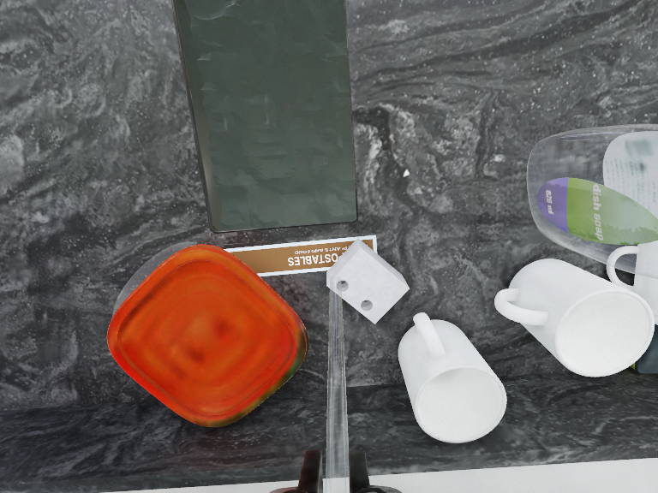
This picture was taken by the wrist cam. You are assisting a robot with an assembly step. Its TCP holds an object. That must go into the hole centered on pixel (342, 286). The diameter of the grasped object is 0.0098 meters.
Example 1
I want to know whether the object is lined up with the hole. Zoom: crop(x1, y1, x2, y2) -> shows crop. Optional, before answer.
crop(270, 220, 370, 320)
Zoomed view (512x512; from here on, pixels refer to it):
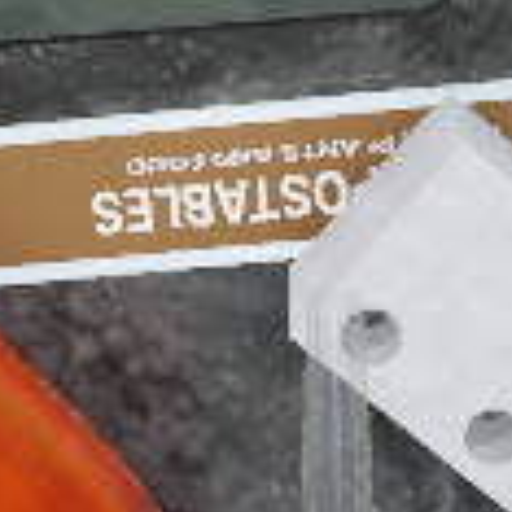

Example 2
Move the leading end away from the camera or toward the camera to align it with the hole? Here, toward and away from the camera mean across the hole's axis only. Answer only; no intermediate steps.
Away

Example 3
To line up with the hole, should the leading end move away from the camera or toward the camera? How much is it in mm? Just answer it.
8.8 mm away

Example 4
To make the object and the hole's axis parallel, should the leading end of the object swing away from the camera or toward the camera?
Away

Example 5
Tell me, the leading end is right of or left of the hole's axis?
Left

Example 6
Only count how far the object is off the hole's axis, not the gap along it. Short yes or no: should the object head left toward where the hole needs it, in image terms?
No
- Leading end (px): (335, 302)
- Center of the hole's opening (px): (370, 337)
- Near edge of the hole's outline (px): (368, 308)
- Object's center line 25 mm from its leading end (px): (336, 367)
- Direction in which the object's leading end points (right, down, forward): [0.01, -0.34, 0.94]
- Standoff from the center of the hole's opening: 4.3 mm
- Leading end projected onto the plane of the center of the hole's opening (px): (334, 293)
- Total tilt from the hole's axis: 5 deg
